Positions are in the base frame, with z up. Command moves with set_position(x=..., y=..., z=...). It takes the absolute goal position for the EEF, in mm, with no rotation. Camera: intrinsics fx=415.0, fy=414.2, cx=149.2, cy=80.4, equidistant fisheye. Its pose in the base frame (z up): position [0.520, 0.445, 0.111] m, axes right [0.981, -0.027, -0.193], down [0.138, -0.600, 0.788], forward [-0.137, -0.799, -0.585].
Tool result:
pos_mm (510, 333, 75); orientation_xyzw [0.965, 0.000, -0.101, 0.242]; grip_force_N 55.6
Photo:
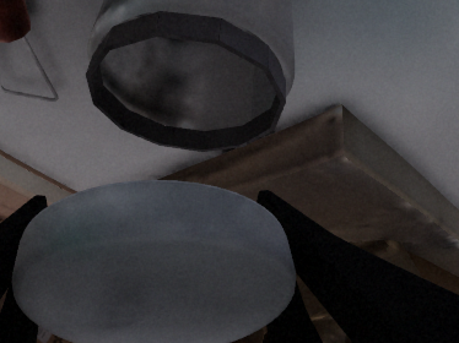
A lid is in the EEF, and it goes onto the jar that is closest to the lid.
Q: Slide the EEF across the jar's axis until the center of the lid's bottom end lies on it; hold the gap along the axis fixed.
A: set_position(x=510, y=335, z=75)
